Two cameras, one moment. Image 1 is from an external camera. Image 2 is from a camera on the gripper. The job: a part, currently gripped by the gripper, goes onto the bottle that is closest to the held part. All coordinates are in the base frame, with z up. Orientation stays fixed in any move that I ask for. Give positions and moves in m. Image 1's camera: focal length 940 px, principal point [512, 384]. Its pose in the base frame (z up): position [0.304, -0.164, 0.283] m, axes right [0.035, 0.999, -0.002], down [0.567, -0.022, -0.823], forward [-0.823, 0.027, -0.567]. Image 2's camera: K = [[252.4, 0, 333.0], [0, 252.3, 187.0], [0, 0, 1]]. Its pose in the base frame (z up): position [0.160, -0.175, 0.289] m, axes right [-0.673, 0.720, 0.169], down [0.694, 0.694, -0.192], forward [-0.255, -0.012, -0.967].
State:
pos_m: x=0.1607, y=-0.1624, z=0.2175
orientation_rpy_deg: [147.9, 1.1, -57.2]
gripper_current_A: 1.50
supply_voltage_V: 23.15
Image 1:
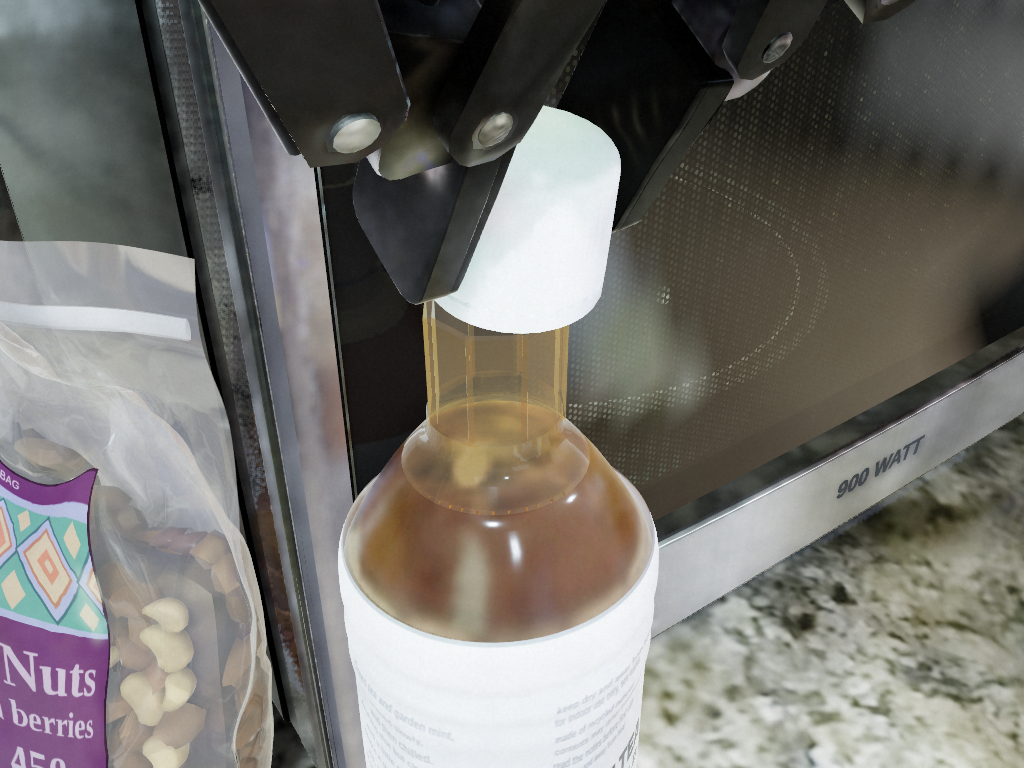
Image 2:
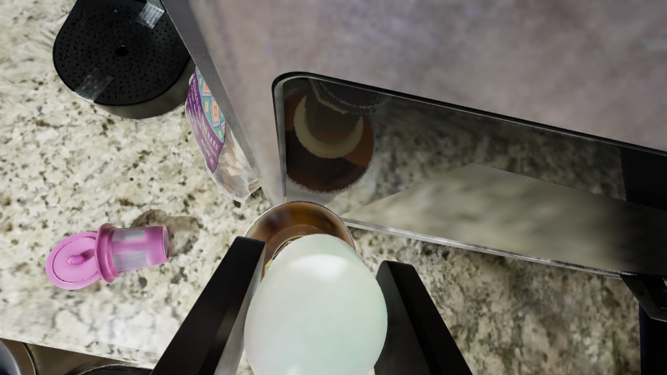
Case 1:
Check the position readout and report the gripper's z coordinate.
0.2175 m
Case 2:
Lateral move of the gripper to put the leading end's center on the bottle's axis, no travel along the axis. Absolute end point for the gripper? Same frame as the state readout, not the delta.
x=0.1624, y=-0.1655, z=0.2175
